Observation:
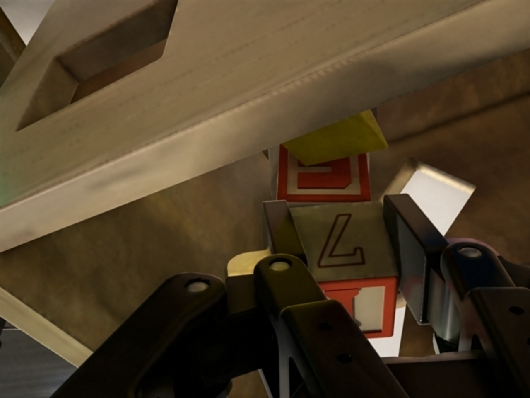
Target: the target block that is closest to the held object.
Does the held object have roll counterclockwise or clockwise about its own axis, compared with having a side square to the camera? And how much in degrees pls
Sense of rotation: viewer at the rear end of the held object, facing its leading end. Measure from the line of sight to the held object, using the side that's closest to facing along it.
4° clockwise

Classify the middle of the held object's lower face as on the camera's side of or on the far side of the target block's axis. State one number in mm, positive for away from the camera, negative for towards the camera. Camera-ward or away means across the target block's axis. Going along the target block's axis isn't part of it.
-2.1

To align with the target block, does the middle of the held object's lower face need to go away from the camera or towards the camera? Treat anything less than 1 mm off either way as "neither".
away

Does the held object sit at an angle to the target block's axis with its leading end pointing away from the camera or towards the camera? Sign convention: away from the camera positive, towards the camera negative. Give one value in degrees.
1

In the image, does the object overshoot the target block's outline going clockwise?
No.

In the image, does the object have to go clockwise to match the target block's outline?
Yes.

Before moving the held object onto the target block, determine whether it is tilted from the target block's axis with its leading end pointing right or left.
left

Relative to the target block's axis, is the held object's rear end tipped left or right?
right

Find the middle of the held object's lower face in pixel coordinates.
(333, 235)

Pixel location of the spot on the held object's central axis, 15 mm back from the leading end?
(338, 272)

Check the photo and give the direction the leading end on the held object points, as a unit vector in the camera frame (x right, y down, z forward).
[-0.02, -0.69, 0.72]

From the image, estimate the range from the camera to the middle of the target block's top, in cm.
19.9 cm

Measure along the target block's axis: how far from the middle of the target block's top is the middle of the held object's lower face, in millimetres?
3.0 mm

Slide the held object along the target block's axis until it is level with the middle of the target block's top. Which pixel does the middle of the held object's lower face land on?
(333, 228)
